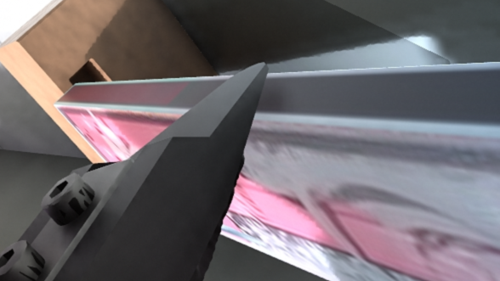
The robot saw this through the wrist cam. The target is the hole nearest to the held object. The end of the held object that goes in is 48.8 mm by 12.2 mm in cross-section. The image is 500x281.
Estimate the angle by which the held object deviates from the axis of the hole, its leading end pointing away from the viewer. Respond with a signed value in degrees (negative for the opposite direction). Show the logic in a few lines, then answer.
Leading end at [108, 143]
50 mm back along its center line: [168, 156]
If it were straight, that would be at [181, 146]
The difference has a component of 12.2 px toward the viewer
At about 2.96 px/mm, that's 12.2 / 2.96 = 4.1 mm
Its rear end leans asin(4.1 / 50) = 5° that way, so its leading end points away from the viewer
=> 5
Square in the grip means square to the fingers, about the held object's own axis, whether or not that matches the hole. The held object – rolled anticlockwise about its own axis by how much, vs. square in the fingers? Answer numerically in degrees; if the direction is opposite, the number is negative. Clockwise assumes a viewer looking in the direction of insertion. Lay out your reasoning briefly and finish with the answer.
Across its leading end, its midline runs from [97, 154] to [119, 132]
Square in the fingers, that would run from [97, 154] to [119, 132]
So it's rolled about 0°
=> 0
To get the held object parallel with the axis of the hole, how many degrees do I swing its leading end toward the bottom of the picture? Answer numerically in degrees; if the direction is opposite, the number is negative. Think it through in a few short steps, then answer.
Leading end at [108, 143]
50 mm back along its center line: [168, 156]
If it were straight, that would be at [181, 146]
The difference has a component of 10.0 px toward the bottom of the picture
At about 3.47 px/mm, that's 10.0 / 3.47 = 2.9 mm
Its rear end leans asin(2.9 / 50) = 3° that way, so its leading end points toward the top of the picture
=> 3
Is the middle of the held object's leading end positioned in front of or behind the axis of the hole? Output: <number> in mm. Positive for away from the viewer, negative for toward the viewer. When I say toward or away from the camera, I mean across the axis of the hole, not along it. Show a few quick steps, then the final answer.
Leading end at [108, 143], hole at [122, 117]
Gap along the axis ≈ 7.0 mm
Pushed straight in, it lands at [100, 142]
Its miss has a component of 21.4 px toward the viewer
Scale that way ≈ 2.4 px/mm
Offset = 21.4 / 2.4 = 8.9 mm
=> -8.9
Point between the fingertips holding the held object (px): [336, 176]
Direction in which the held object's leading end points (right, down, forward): [-0.45, -0.05, 0.89]
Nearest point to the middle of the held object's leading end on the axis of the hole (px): [130, 117]
